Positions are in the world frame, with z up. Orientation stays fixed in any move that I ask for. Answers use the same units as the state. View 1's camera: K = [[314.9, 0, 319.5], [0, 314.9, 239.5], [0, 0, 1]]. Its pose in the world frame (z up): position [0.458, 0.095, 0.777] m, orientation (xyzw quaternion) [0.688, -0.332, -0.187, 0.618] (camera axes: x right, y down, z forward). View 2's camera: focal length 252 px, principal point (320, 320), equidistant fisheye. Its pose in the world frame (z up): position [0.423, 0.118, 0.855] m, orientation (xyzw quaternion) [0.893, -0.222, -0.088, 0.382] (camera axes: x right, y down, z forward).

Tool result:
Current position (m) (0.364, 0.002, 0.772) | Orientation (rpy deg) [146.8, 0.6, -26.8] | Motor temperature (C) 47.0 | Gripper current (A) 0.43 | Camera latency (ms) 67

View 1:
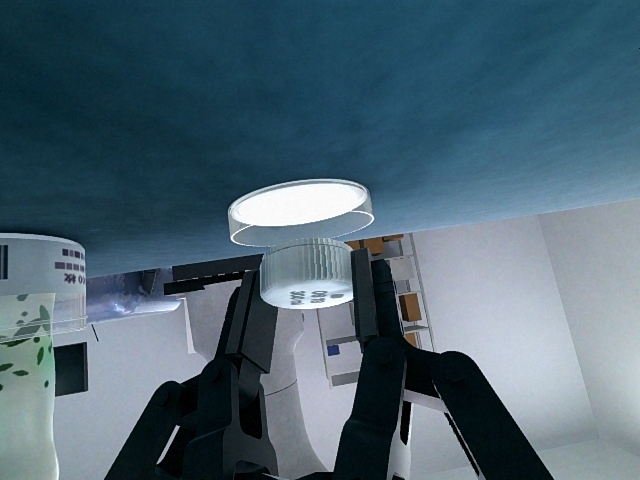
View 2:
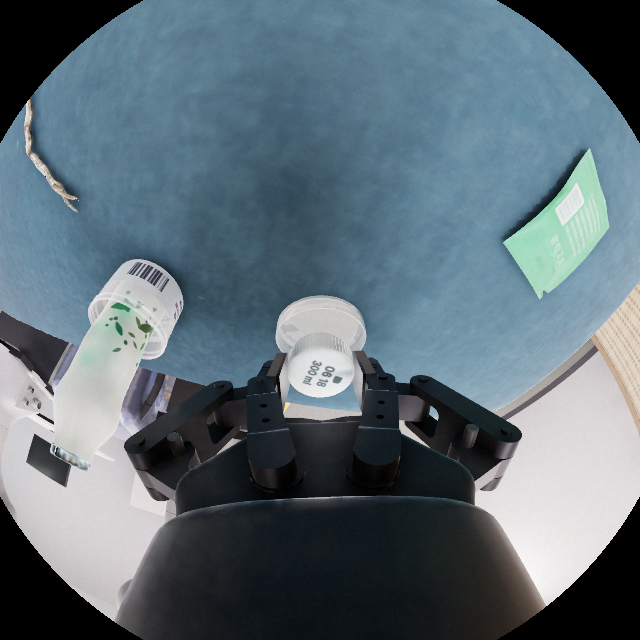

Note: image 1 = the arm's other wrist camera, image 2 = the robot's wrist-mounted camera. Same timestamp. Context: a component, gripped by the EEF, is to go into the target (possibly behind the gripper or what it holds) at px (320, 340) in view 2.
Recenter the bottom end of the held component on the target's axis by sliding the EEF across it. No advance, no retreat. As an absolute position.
(0.366, 0.005, 0.772)

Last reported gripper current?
0.43 A
